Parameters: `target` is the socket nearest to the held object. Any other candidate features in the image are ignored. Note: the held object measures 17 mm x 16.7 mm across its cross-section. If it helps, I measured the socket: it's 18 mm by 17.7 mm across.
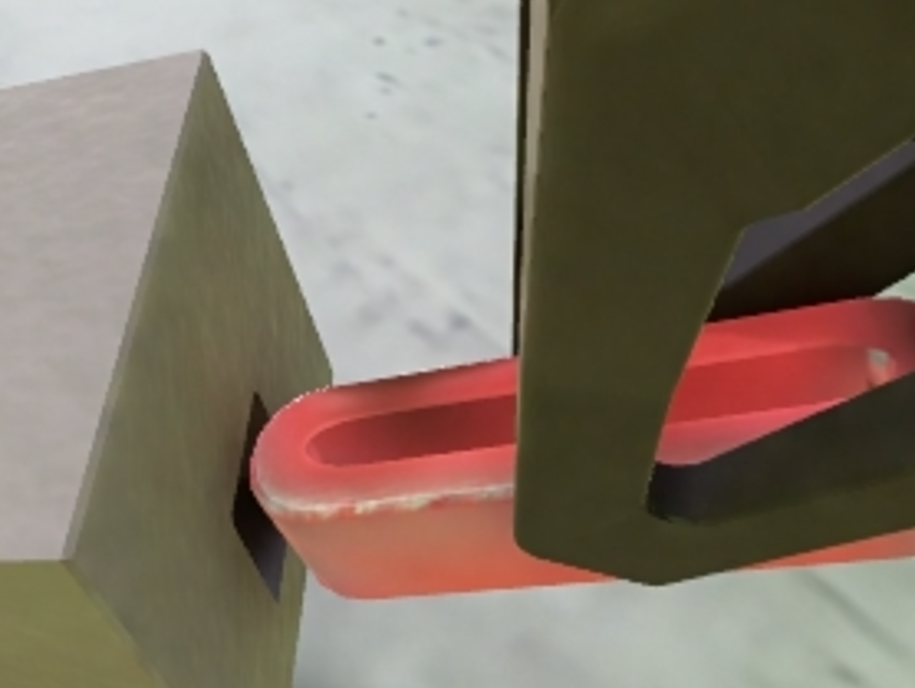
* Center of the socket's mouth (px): (266, 496)
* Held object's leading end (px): (277, 499)
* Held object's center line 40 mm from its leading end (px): (667, 451)
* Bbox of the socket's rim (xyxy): [230, 386, 296, 605]
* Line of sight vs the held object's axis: 67.4°
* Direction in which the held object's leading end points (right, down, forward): [-0.87, 0.17, 0.47]
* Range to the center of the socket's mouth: 13.9 cm
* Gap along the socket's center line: 0.27 cm
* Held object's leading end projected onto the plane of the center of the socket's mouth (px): (254, 500)
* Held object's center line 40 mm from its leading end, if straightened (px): (674, 485)

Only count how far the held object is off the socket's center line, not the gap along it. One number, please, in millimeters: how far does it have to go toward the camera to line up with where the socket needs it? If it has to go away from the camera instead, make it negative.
-4.3 mm

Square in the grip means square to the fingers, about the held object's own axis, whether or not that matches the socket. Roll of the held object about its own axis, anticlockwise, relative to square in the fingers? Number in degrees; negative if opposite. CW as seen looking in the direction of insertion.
1.1

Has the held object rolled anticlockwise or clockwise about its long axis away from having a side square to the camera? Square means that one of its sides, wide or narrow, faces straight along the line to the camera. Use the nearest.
Clockwise

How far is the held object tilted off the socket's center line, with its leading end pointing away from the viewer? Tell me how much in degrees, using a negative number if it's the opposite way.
5.0

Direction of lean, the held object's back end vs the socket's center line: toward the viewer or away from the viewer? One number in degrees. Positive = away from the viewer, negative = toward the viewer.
-5.0

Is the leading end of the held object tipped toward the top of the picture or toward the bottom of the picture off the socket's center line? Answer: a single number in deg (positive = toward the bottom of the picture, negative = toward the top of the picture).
4.6

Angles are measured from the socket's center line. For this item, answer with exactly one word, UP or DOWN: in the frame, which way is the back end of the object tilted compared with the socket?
UP
